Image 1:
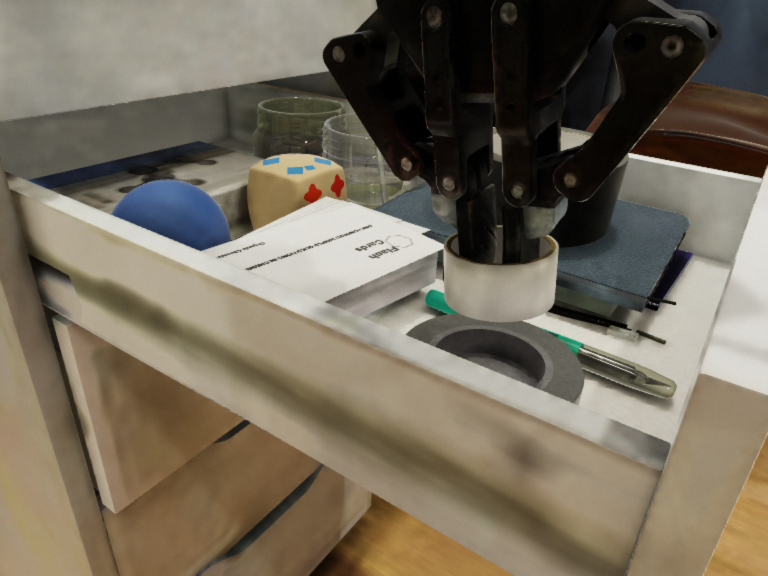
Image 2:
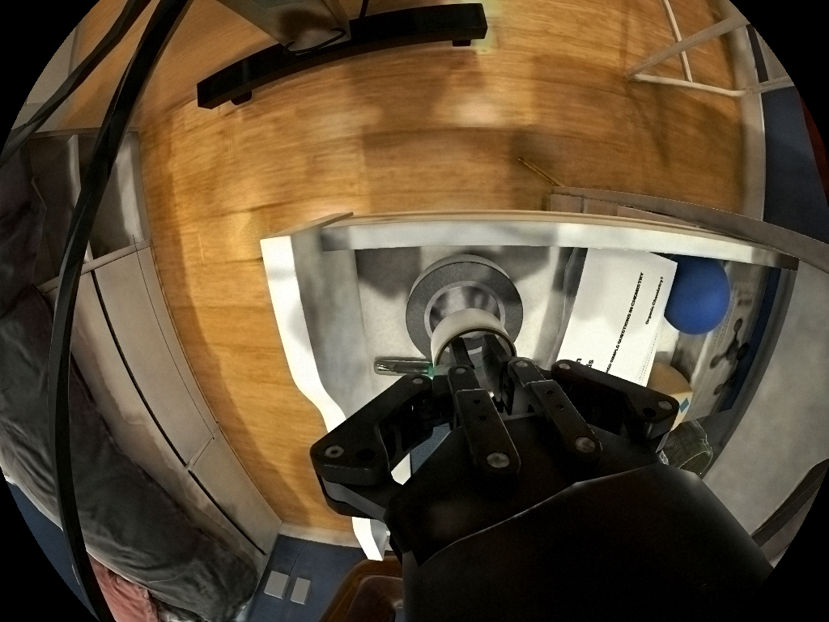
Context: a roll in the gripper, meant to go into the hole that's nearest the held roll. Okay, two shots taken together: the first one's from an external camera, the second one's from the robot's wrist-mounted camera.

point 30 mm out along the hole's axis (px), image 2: (468, 341)
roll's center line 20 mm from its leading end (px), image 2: (475, 361)

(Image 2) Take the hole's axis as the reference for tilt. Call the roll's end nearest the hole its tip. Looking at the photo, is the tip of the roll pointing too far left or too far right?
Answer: It's pointing too far left.
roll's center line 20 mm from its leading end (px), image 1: (499, 251)
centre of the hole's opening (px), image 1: (488, 358)
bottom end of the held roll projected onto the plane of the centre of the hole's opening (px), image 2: (465, 320)
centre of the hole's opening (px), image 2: (465, 319)
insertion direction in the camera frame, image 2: [0.08, -0.40, 0.91]
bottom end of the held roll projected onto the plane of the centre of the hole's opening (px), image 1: (489, 357)
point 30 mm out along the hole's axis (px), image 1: (497, 299)
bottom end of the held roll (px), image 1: (498, 296)
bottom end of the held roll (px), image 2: (468, 343)
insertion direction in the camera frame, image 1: [-0.04, 0.88, 0.47]

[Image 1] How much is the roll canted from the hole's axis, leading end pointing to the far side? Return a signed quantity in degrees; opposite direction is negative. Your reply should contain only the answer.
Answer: -2

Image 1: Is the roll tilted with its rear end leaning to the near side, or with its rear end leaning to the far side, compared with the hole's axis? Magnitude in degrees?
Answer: far side, 2 degrees

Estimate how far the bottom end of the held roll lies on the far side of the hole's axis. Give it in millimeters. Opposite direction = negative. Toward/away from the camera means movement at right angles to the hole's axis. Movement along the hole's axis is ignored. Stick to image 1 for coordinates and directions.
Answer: 0.7

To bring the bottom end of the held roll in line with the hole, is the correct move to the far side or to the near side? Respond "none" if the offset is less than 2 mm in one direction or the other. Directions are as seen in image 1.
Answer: none
